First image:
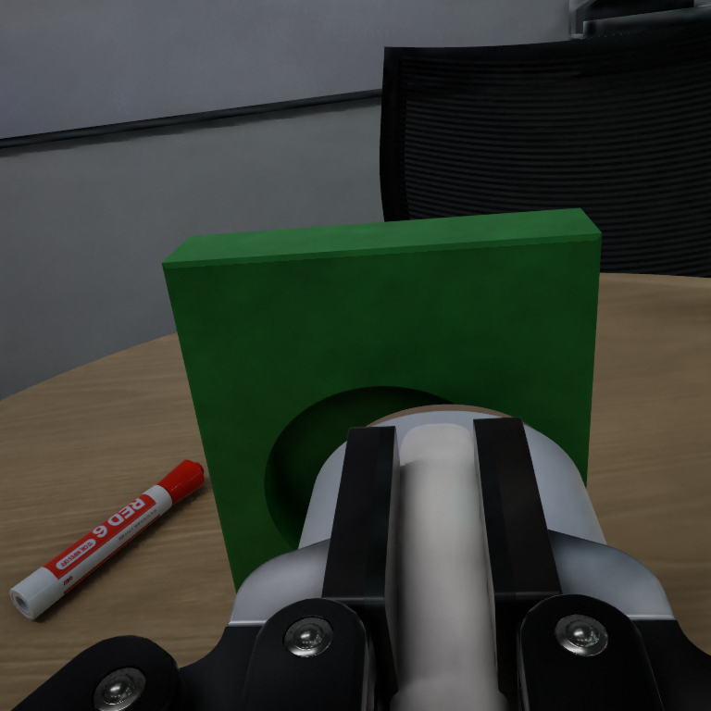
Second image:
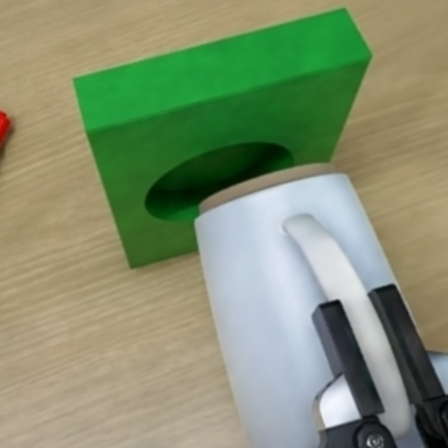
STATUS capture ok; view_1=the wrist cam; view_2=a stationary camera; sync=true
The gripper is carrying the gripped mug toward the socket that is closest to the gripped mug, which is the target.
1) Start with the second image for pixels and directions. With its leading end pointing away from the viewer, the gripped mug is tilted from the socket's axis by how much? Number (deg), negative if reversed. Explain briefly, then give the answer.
If it were straight, the gripped mug would be seen about 67° from end-on
It's seen about 81° from end-on
Its rear end leans 81 - 67 = 14° away from the viewer, so its leading end points toward the viewer
Final answer: -14
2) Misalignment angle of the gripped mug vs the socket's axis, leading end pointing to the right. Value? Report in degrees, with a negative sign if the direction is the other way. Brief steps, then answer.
Leading end at [264, 186]
50 mm back along its center line: [296, 283]
If it were straight, that would be at [301, 278]
The difference has a component of 5.3 px to the left
At about 2.12 px/mm, that's 5.3 / 2.12 = 2.5 mm
Its rear end leans asin(2.5 / 50) = 3° that way, so its leading end points to the right
Final answer: 3
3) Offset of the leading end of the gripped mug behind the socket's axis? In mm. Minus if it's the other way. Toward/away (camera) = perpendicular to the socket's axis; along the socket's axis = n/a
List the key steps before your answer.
The second image: leading end at [264, 186], socket at [219, 185]
The first image: leading end at [444, 485], socket at [386, 495]
Let g be the gap along the axis, d the offset away from the second image's camera, and s the offset to the right in the second image
s ≈ 21.8 mm
In the second image it looks 8.1 mm out along the axis: 0.91 g + 0.41 d - 0.01 s = 8.1
In the first image it looks -4.4 mm out along the axis: 0.61 g + 0.75 d - 0.26 s = -4.4
Solving: g = 13.2 mm, d = -9.1 mm
Final answer: -9.1
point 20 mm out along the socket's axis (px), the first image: [384, 535]
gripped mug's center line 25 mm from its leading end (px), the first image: [448, 556]
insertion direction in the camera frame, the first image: [0.08, -0.44, 0.90]
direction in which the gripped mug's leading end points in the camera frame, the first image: [0.05, -0.65, 0.76]
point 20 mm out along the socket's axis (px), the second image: [231, 218]
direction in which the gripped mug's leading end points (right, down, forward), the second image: [-0.26, -0.93, 0.26]
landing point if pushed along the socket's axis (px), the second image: [255, 164]
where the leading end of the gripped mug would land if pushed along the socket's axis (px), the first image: [443, 460]
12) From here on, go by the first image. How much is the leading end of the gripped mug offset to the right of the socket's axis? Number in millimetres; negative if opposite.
18.5
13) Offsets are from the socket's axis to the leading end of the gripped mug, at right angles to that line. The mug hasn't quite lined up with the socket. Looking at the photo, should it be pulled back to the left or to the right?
It should be pulled back to the left.
